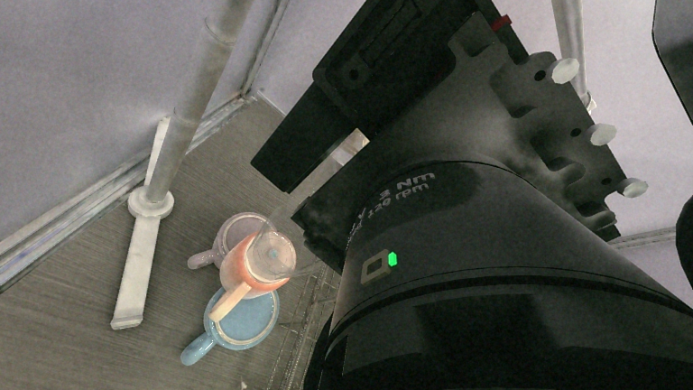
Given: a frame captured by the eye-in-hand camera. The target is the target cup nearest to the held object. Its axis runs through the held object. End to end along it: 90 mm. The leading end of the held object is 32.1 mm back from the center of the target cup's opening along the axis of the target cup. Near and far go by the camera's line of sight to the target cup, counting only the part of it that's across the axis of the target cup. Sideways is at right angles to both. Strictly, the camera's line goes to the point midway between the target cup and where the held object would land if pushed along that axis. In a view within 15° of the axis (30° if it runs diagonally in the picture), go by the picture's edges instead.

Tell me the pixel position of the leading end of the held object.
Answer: [314, 219]
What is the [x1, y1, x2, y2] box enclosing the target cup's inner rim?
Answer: [269, 203, 331, 270]
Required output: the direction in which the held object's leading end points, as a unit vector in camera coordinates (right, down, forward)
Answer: [-0.62, 0.39, 0.68]
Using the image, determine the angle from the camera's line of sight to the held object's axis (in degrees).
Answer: 37
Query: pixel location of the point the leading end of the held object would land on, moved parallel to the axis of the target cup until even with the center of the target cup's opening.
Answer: [299, 229]
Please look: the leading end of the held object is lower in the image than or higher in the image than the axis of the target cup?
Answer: higher
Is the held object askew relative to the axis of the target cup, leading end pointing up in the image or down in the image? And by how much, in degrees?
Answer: 1° up
